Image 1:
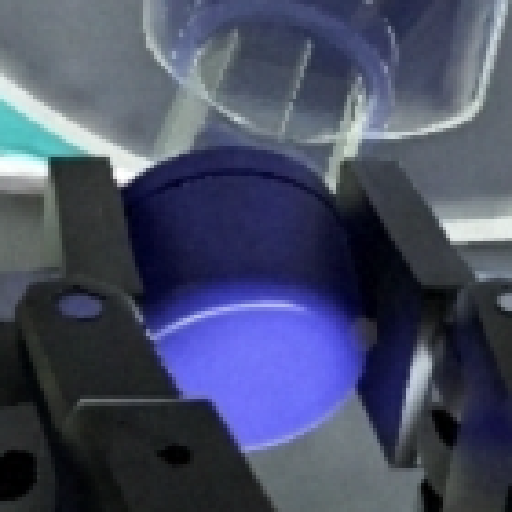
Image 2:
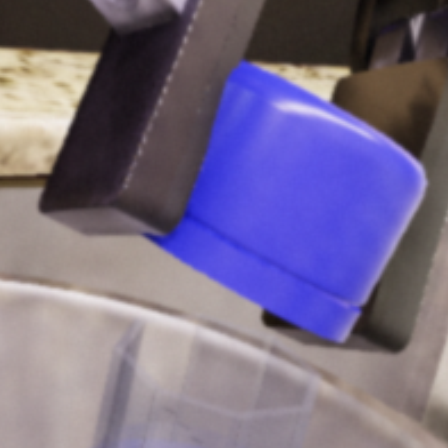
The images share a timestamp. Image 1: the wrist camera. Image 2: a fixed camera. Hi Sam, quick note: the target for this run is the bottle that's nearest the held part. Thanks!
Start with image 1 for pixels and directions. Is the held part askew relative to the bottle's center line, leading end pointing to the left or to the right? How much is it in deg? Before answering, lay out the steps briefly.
Leading end at (217,243)
20 mm back along its center line: (237,365)
If it were straight, that would be at (171,367)
The difference has a component of 61.1 px to the right
At about 8.66 px/mm, that's 61.1 / 8.66 = 7.1 mm
Its back end leans asin(7.1 / 20) = 21° that way, so its leading end points to the left
So: 21° left
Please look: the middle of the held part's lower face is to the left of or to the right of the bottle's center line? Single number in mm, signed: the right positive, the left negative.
-0.9
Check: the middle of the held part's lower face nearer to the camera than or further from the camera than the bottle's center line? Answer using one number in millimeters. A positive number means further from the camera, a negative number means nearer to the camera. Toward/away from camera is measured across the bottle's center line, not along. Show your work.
Image 1: leading end at (217,243), bottle at (243,194)
Image 2: leading end at (227,273), bottle at (219,361)
Let g be the gap along the axis, d the offset away from image 1's camera, and s the offset to the right in image 1
s ≈ -0.9 mm
In image 1 it looks 6.7 mm out along the axis: 0.74 g + 0.67 d = 6.7
In image 2 it looks 10.3 mm out along the axis: 0.9 g - 0.39 d + 0.18 s = 10.3
Solving: g = 10.8 mm, d = -1.9 mm
So: -1.9
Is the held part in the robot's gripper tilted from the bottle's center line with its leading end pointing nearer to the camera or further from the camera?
further
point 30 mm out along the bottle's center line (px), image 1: (177,373)
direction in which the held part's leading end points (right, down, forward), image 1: [0.01, -0.63, 0.78]
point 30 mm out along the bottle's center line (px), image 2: (277,126)
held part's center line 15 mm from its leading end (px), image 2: (288,163)
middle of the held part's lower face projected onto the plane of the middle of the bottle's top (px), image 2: (207,353)
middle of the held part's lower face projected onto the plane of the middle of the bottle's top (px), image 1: (239,183)
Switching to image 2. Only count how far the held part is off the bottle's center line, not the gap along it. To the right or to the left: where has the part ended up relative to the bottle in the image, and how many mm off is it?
To the left, 1.6 mm
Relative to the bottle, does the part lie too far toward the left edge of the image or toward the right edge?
It lies too far toward the left edge.
